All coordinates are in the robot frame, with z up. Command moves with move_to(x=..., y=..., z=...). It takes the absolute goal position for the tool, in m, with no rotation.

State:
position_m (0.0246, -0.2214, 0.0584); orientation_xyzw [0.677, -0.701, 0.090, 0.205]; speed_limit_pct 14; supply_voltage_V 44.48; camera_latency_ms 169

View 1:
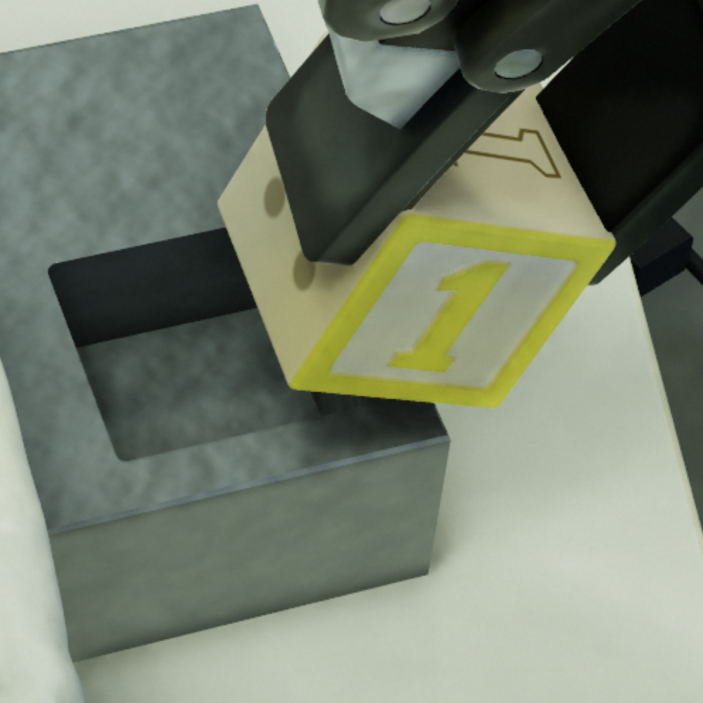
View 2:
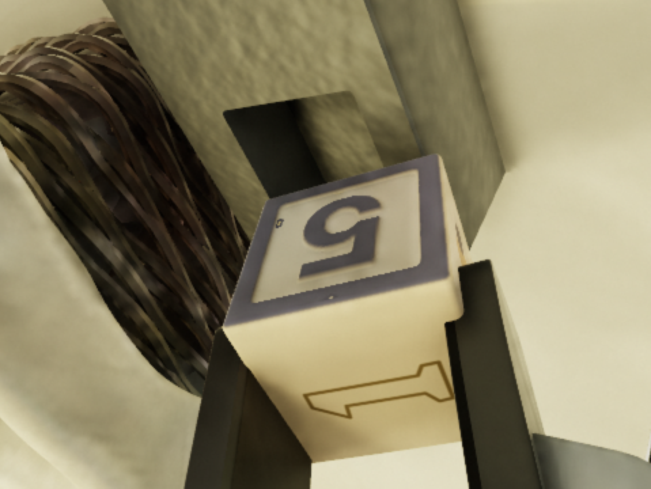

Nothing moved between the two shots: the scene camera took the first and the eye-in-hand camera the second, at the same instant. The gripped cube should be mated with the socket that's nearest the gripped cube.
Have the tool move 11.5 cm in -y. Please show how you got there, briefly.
Now at (0.0246, -0.2214, 0.0584)
Move by (0.0000, -0.1150, 0.0000)
x: 0.0246 + 0.0000 = 0.0246
y: -0.2214 - 0.1150 = -0.3364
z: 0.0584 + 0.0000 = 0.0584
=> move_to(x=0.0246, y=-0.3364, z=0.0584)
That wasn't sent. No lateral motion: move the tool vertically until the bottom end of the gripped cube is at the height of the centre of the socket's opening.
move_to(x=0.0246, y=-0.2214, z=0.0473)
